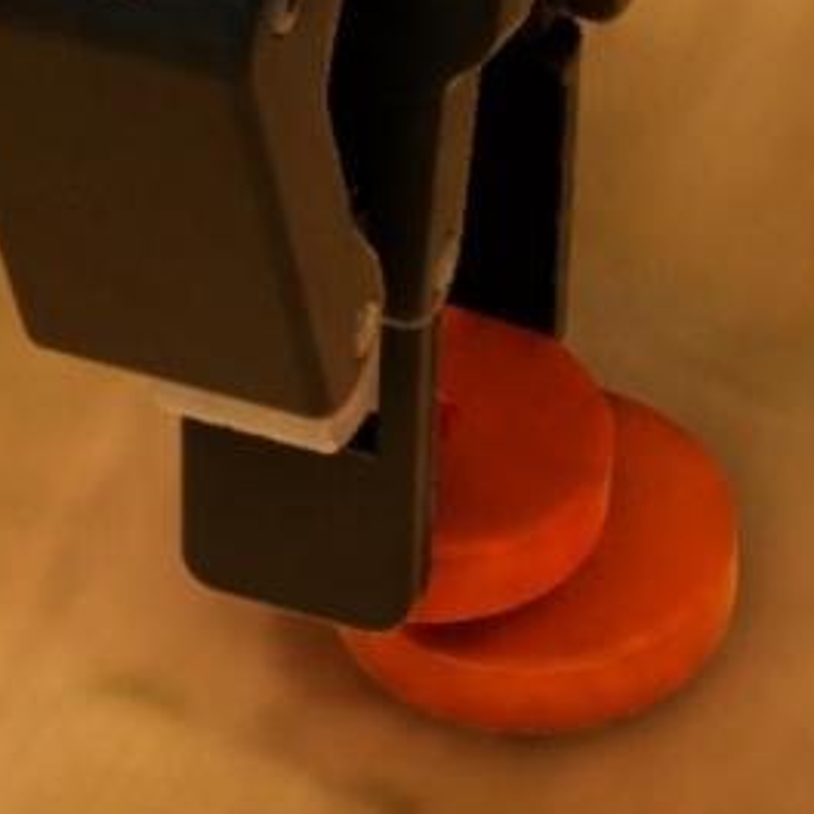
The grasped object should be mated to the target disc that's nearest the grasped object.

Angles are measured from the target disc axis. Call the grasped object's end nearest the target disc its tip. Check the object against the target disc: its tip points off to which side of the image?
Left

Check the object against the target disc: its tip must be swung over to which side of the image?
Right

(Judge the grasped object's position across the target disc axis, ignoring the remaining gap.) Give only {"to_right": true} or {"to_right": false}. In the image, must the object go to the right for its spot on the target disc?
{"to_right": true}

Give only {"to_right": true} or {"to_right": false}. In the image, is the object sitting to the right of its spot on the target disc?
{"to_right": false}

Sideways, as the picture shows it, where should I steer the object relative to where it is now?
Further right

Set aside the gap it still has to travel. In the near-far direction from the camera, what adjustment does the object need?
Move it farther from the camera.

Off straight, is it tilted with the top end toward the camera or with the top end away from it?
Top away
